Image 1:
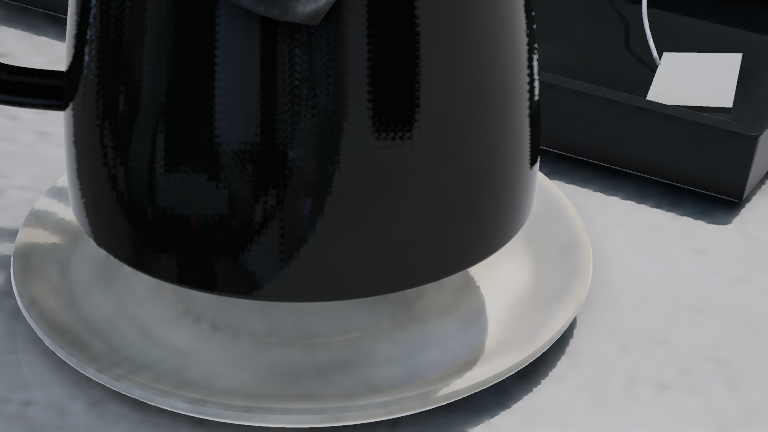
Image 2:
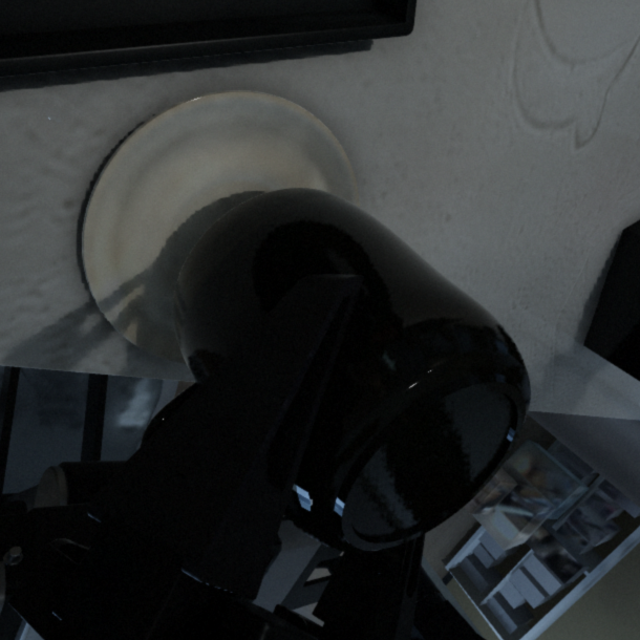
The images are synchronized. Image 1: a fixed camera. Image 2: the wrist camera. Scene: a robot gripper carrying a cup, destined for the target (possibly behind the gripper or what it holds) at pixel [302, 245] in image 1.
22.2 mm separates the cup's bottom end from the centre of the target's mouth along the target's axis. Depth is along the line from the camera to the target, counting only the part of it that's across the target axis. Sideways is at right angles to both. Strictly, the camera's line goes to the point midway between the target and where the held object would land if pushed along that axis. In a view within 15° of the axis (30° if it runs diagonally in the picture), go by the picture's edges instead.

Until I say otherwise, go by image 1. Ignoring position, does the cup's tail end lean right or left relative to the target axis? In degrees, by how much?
0°
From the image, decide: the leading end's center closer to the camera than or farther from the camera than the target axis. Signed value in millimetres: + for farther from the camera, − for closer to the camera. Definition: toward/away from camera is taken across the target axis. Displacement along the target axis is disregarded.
-15.6
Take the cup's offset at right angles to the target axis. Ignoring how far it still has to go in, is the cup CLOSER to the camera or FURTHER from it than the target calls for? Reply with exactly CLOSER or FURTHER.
CLOSER
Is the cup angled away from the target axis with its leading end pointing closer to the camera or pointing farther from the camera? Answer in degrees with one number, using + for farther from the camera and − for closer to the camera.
-3
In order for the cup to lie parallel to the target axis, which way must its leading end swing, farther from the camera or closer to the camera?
Farther
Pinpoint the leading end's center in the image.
[303, 189]
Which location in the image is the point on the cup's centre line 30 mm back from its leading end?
[302, 45]
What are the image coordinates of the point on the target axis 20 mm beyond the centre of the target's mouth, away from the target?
[301, 158]
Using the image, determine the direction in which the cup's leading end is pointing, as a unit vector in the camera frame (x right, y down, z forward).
[-0.01, 0.88, 0.47]
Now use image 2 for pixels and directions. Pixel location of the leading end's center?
[284, 299]
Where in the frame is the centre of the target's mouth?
[240, 251]
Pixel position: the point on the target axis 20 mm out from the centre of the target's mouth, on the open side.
[260, 273]
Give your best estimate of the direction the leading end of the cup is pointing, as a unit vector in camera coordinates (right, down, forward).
[-0.45, -0.52, 0.73]
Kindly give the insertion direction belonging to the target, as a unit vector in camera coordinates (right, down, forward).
[-0.47, -0.55, 0.68]
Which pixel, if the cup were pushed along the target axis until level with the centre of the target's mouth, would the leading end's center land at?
[261, 273]
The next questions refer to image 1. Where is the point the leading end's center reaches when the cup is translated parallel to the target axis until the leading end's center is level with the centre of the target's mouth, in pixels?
[304, 287]
